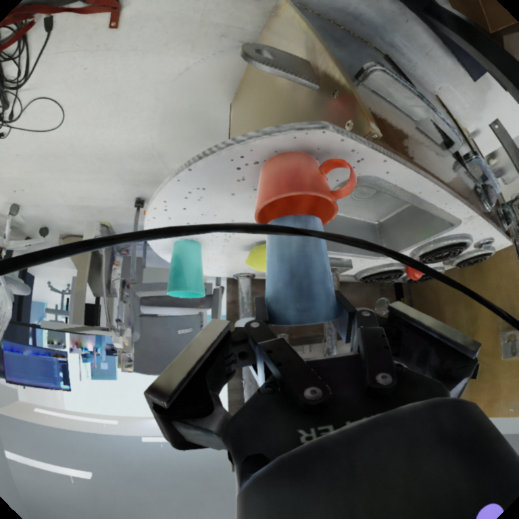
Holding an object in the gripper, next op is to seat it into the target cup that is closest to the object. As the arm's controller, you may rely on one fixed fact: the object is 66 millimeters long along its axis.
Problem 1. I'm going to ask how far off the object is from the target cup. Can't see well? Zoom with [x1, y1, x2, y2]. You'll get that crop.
[200, 130, 410, 340]
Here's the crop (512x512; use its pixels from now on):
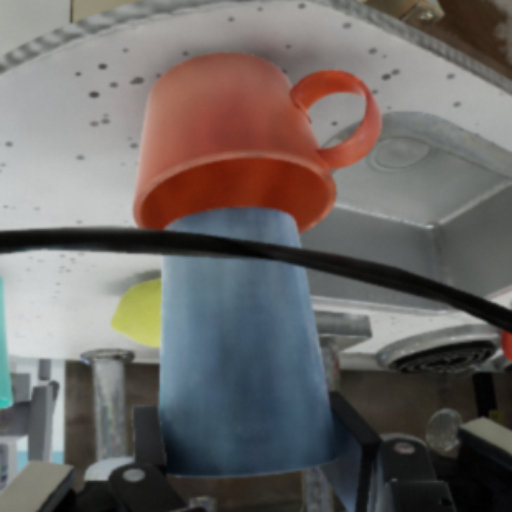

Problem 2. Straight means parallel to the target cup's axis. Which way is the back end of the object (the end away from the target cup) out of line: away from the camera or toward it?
Away from the camera

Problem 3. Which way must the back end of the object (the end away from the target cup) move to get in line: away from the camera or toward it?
Toward it

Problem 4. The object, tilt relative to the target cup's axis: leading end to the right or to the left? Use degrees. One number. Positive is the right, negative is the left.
1

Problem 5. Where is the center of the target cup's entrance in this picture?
(235, 210)

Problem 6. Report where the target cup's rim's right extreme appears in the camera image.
(329, 200)

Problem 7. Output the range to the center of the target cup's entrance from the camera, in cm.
16.9 cm

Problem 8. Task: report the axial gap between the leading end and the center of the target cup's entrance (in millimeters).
5 mm

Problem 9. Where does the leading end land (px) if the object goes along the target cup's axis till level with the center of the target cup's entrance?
(226, 211)

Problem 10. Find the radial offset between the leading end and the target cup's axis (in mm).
3 mm
